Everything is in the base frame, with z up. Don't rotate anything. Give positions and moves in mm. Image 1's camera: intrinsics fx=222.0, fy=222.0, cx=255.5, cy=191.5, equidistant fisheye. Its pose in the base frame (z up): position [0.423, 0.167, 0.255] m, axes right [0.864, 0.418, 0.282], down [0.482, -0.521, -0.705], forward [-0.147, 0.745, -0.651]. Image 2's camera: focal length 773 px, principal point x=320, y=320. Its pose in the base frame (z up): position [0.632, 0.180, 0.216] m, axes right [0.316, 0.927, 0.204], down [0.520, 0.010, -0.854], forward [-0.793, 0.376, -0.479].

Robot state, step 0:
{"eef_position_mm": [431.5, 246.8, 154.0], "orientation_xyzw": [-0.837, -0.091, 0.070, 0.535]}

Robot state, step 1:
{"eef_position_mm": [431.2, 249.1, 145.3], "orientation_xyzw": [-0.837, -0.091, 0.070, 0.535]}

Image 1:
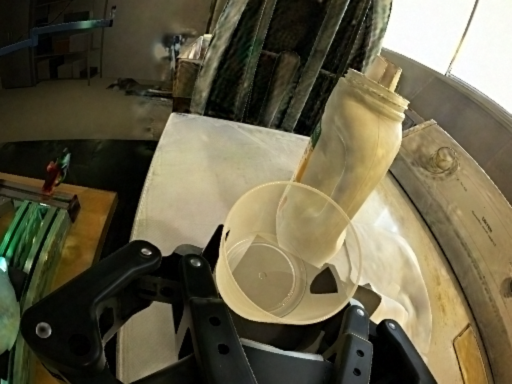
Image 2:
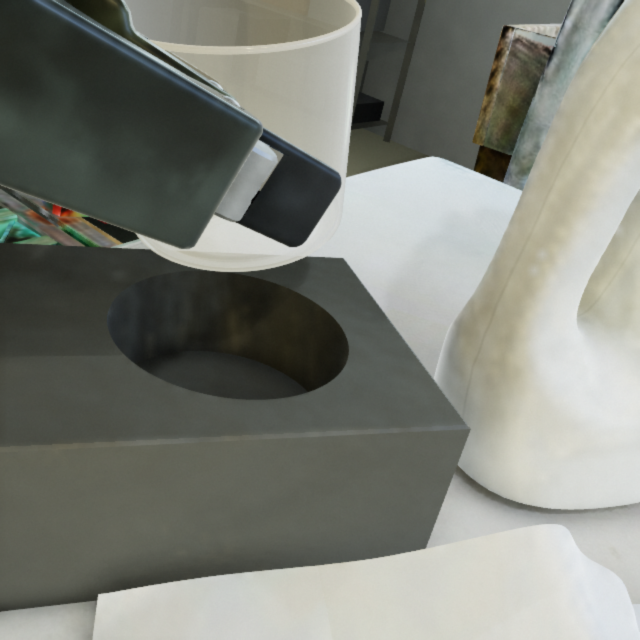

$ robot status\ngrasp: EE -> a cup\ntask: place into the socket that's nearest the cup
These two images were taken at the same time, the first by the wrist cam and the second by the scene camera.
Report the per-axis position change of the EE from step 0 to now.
[-0.3, 2.3, -8.7]

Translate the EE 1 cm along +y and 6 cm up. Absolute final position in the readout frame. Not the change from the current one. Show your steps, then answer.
Now at [431.2, 249.1, 145.3]
Move by [0.0, 10.0, 60.0]
x: 431.2 + 0.0 = 431.2
y: 249.1 + 10.0 = 259.1
z: 145.3 + 60.0 = 205.3
Final answer: [431.2, 259.1, 205.3]

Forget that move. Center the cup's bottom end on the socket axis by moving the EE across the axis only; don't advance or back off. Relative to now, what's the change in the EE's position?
[27.7, -5.4, 0.0]

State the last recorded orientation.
[-0.837, -0.091, 0.070, 0.535]
